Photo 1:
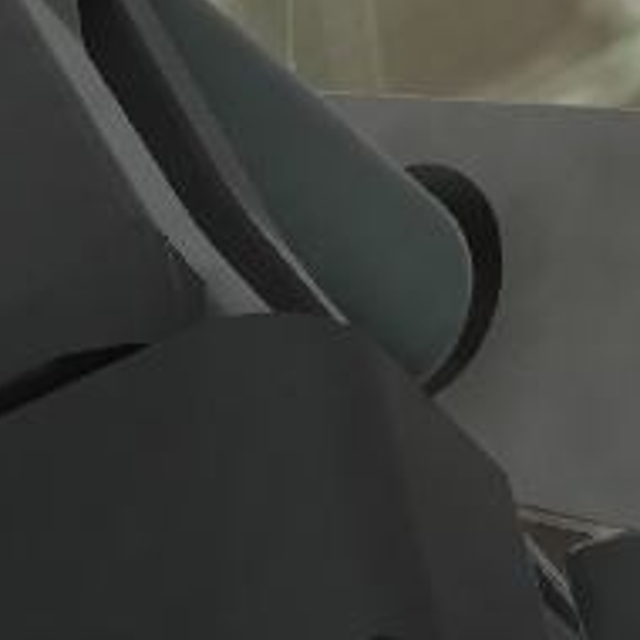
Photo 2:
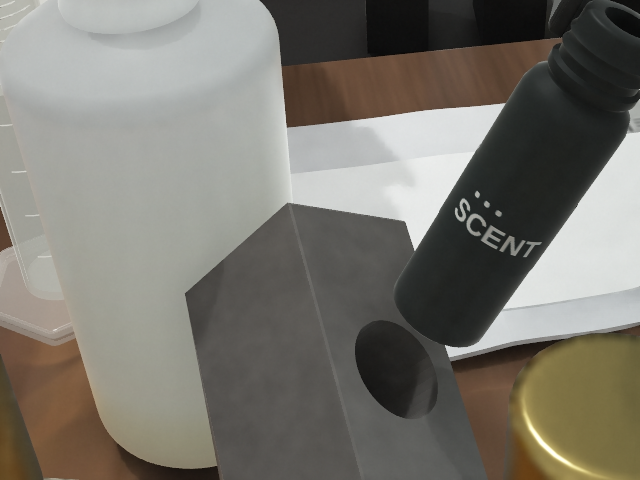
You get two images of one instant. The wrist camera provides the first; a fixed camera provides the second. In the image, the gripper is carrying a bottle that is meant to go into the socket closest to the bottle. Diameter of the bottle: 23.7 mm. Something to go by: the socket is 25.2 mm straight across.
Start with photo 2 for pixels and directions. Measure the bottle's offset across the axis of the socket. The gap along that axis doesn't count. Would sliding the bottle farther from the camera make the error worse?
Yes
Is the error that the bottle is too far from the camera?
Yes
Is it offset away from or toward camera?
Away
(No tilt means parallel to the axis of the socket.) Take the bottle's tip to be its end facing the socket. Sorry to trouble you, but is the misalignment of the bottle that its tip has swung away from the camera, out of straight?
Yes
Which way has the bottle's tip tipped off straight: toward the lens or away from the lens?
Away from the lens, by 2°.
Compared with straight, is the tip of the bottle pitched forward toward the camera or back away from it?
The tip is pitched back away from the camera.
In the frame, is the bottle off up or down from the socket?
up
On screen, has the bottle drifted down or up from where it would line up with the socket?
Up
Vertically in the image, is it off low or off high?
High
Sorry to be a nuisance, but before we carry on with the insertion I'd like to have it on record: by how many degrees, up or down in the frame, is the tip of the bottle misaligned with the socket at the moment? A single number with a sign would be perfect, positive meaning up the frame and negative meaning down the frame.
-18°
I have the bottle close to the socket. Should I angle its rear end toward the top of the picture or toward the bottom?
Bottom
